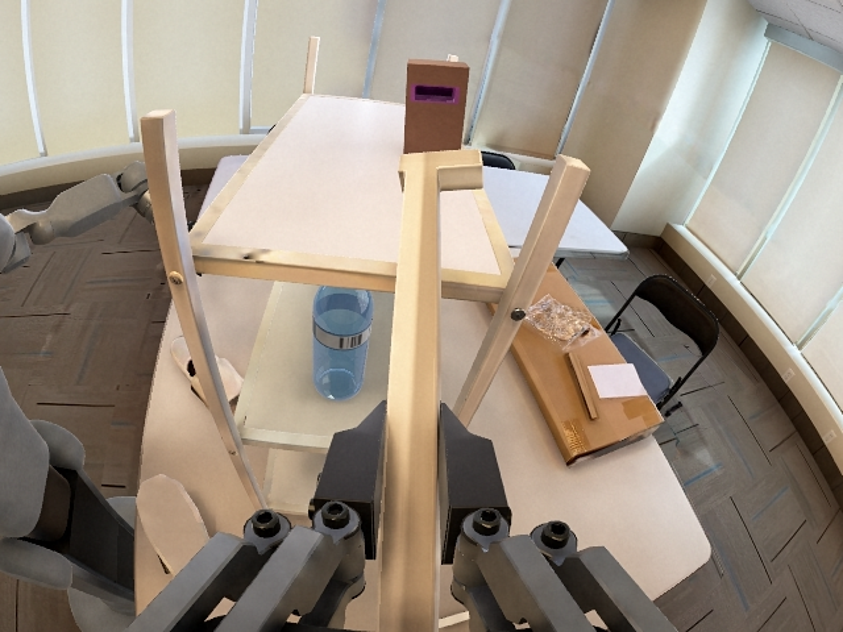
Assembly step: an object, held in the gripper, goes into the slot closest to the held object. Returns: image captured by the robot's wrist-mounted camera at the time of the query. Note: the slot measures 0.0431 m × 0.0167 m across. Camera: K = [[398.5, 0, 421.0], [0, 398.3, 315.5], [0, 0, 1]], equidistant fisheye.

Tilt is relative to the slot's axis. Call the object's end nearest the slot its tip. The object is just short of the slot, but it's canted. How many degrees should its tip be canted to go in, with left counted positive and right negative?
+1.5°

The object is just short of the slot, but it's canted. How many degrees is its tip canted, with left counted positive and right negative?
-1.5°

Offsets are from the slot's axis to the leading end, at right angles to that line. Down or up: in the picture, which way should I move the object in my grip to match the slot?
down

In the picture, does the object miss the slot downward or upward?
It misses upward in the picture.

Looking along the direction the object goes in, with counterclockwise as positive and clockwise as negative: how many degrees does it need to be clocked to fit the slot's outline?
-10.2°

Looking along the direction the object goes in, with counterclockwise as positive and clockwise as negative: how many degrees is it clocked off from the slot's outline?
10.2°

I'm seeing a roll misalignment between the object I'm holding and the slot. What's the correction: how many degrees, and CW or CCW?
10.2° CW

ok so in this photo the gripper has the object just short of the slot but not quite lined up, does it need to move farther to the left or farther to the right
farther to the right

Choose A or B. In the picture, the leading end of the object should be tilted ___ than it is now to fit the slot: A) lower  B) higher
A

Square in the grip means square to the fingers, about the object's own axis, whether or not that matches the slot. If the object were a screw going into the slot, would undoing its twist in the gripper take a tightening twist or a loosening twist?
It would take a tightening twist of 9.5 degrees.
